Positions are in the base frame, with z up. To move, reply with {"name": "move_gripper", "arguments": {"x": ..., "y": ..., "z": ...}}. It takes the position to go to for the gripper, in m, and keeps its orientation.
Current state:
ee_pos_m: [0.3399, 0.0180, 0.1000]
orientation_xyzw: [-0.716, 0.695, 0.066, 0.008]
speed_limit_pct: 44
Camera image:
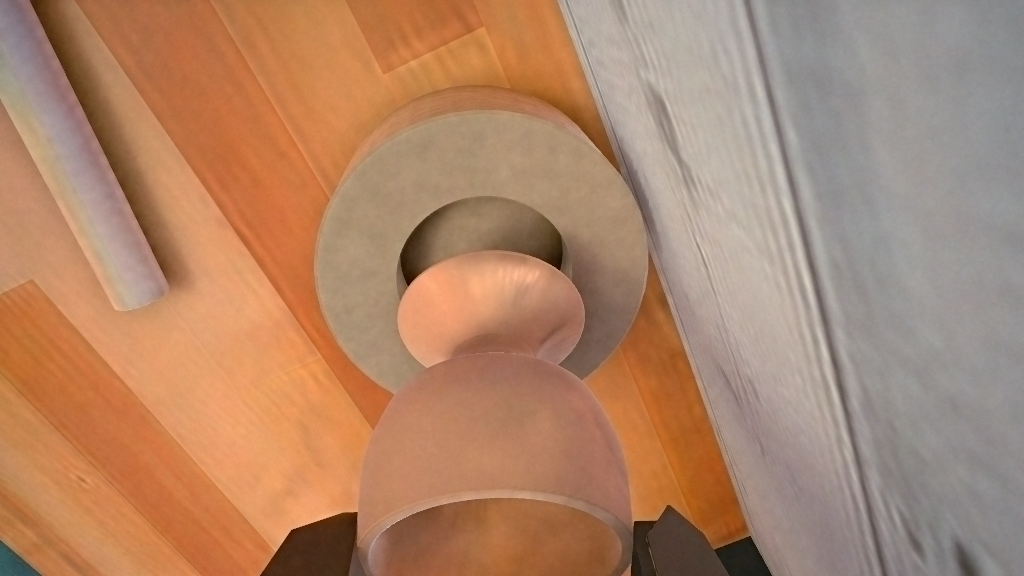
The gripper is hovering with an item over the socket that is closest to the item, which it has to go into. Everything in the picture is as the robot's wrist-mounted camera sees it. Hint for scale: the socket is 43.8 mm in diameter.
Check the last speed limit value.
44%
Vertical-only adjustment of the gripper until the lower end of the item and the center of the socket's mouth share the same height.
{"name": "move_gripper", "arguments": {"x": 0.3399, "y": 0.0180, "z": 0.0869}}
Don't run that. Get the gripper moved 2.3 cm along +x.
{"name": "move_gripper", "arguments": {"x": 0.3629, "y": 0.0180, "z": 0.1000}}
